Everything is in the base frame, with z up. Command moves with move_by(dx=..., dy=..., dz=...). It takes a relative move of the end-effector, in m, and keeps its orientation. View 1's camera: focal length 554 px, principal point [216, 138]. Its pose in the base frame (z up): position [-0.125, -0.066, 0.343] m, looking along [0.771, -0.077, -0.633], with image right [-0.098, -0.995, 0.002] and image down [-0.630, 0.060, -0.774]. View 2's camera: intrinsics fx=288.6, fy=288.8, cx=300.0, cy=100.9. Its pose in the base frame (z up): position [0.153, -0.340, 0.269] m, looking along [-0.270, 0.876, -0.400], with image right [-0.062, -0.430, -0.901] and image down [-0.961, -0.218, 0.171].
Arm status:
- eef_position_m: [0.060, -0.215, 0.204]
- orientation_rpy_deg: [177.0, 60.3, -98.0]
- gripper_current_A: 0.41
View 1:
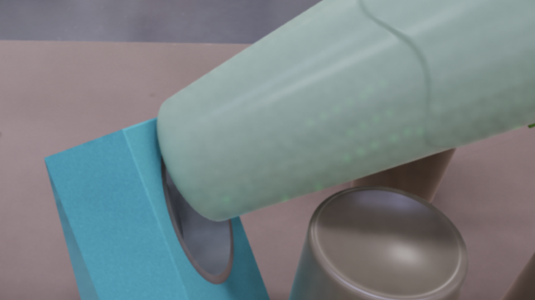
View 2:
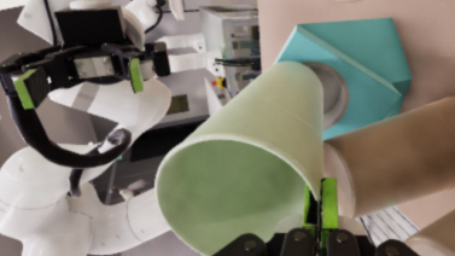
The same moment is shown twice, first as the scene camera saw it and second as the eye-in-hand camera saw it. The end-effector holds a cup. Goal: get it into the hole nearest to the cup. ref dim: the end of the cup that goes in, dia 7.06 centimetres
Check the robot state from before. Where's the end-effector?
[0.060, -0.215, 0.204]
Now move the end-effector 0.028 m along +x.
move_by(dx=0.028, dy=0.000, dz=0.000)
